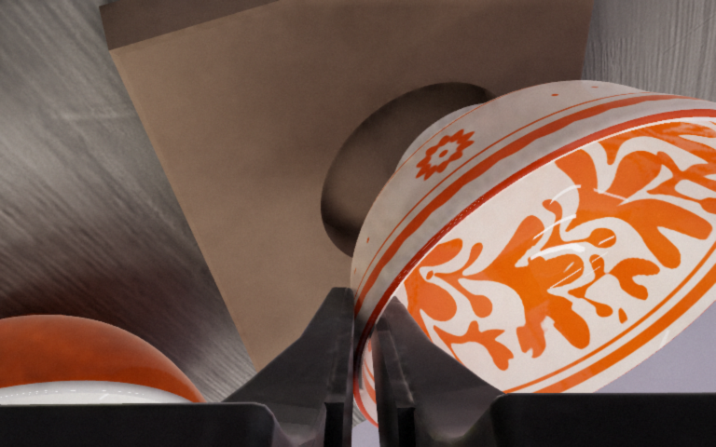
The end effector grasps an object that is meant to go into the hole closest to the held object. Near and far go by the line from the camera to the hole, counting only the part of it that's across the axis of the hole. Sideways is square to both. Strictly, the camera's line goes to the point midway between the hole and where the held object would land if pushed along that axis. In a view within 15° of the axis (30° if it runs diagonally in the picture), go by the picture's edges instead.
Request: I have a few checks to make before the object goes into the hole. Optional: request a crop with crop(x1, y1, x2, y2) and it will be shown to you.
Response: crop(200, 0, 630, 430)
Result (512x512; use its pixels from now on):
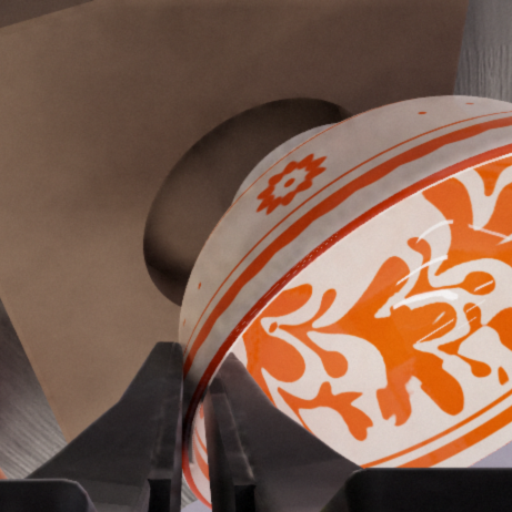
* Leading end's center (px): [313, 203]
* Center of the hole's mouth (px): [265, 217]
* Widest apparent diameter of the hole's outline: 263 px
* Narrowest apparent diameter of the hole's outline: 179 px
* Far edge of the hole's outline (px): [318, 274]
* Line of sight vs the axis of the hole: 47°
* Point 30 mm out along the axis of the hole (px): [321, 285]
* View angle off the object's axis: 48°
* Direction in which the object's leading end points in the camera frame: [-0.33, -0.65, 0.68]
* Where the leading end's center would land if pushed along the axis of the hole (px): [298, 188]
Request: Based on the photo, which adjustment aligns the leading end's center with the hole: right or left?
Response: Left
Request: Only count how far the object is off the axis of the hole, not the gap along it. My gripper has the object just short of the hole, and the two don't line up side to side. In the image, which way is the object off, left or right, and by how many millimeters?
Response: Right, 12.2 mm
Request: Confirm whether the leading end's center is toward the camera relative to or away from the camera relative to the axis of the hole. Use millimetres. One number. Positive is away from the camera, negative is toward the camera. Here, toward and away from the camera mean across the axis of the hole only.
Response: -0.1
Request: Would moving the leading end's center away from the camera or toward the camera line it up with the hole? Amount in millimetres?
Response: Away, 0.1 mm
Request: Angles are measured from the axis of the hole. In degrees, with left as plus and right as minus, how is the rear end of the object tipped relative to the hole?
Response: +4°
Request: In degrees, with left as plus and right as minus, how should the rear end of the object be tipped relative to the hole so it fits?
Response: -4°
